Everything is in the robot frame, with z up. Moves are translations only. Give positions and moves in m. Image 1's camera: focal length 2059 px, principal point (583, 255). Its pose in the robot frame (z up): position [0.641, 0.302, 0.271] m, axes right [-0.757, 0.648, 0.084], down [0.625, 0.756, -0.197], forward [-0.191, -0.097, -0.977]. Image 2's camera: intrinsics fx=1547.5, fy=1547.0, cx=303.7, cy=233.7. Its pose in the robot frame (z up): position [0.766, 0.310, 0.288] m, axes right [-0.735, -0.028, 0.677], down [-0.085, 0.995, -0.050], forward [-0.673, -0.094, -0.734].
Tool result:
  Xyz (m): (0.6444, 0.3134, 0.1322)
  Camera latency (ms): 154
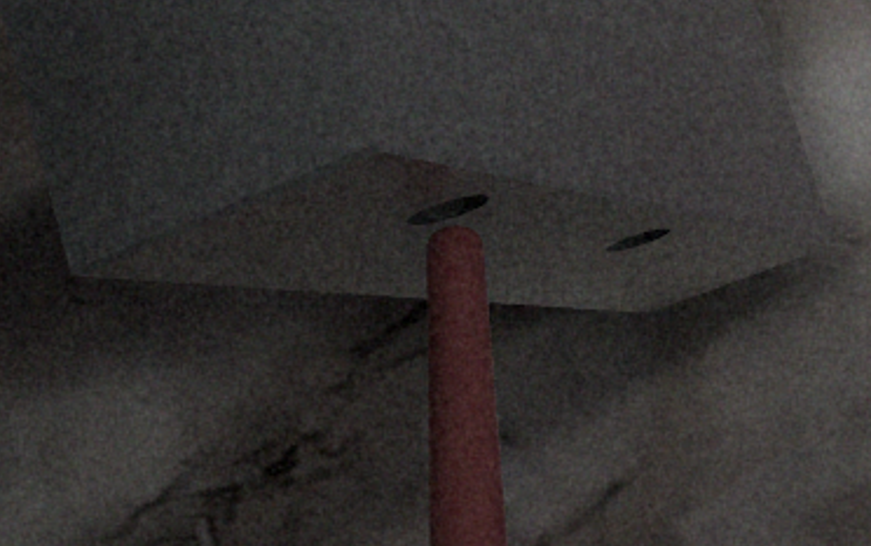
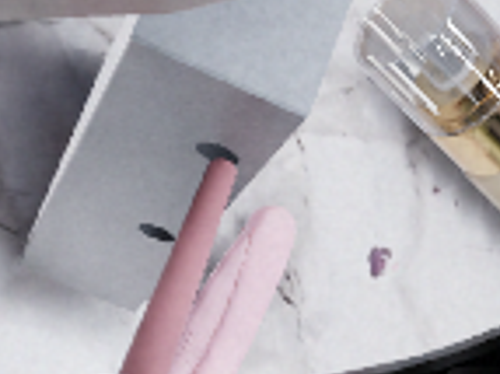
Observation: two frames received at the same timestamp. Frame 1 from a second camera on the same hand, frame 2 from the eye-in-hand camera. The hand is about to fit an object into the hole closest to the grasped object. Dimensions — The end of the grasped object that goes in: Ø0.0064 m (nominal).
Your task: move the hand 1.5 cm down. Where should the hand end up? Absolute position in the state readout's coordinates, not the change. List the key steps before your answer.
Now at (0.6444, 0.3134, 0.1322)
Move by (0.0000, 0.0000, -0.0150)
x: 0.6444 + 0.0000 = 0.6444
y: 0.3134 + 0.0000 = 0.3134
z: 0.1322 - 0.0150 = 0.1172
Answer: (0.6444, 0.3134, 0.1172)

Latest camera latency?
154 ms
